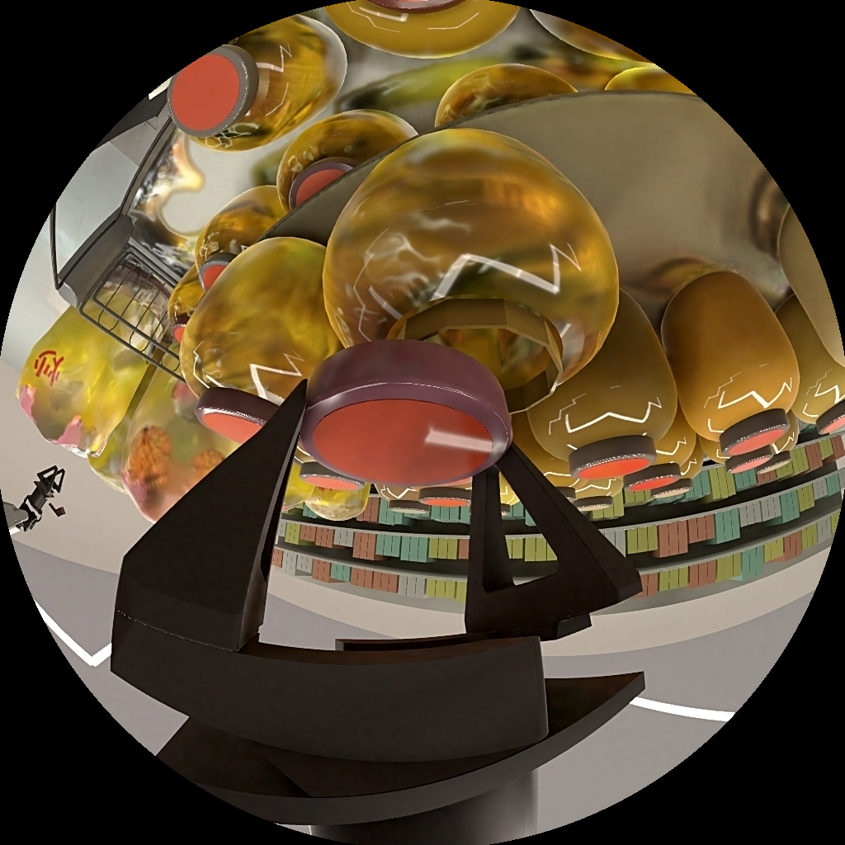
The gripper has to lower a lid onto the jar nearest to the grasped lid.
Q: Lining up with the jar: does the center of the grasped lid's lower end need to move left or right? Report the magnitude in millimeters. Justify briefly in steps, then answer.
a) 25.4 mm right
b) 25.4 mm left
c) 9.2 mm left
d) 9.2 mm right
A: Leading end at (404, 415), jar at (476, 382)
Gap along the axis ≈ 11.6 mm
Pushed straight on, it lands at (406, 387)
Its miss has a component of 69.5 px left
Scale that way ≈ 2.74 px/mm
Offset = 69.5 / 2.74 = 25.4 mm
Answer: a
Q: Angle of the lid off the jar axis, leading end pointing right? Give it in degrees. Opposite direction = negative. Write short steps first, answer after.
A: Leading end at (404, 415)
10 mm back along its center line: (402, 439)
If it were straight, that would be at (401, 441)
The difference has a component of 1.9 px right
At about 2.9 px/mm, that's 1.9 / 2.9 = 0.7 mm
Its tail end leans asin(0.7 / 10) = 4° that way, so its leading end points left
Answer: -4
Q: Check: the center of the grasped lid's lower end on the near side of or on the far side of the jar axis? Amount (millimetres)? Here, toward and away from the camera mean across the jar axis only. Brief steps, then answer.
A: Leading end at (404, 415), jar at (476, 382)
Gap along the axis ≈ 11.6 mm
Pushed straight on, it lands at (406, 387)
Its miss has a component of 7.5 px to the far side
Scale that way ≈ 1.42 px/mm
Offset = 7.5 / 1.42 = 5.3 mm
Answer: far side, 5.3 mm
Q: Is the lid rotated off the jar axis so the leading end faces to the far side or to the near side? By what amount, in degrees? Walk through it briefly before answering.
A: If it were straight, the lid would be seen about 65° from end-on
It's seen about 57° from end-on
Its tail end leans 65 - 57 = 8° to the near side, so its leading end points to the far side
Answer: far side, 8 degrees
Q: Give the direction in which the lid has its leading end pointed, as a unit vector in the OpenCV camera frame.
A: [0.00, -0.85, 0.53]
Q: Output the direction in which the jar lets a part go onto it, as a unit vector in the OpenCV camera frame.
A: [0.07, -0.91, 0.40]
